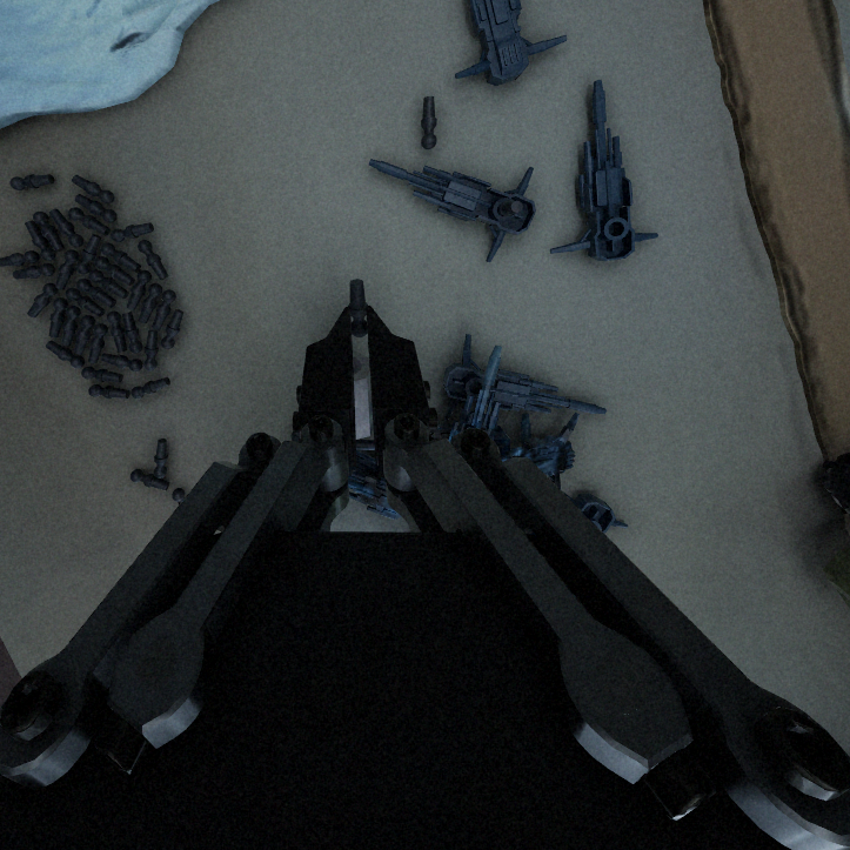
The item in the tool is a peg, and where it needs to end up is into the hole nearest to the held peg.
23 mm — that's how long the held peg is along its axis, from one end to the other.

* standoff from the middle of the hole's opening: 17 mm
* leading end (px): (359, 336)
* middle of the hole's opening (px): (346, 365)
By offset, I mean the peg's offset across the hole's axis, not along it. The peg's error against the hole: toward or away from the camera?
Toward
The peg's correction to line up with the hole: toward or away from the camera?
Away
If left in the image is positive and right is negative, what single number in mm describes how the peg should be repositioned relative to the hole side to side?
+6 mm
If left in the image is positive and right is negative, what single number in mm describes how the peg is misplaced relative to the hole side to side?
-6 mm
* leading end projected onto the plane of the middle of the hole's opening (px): (362, 370)
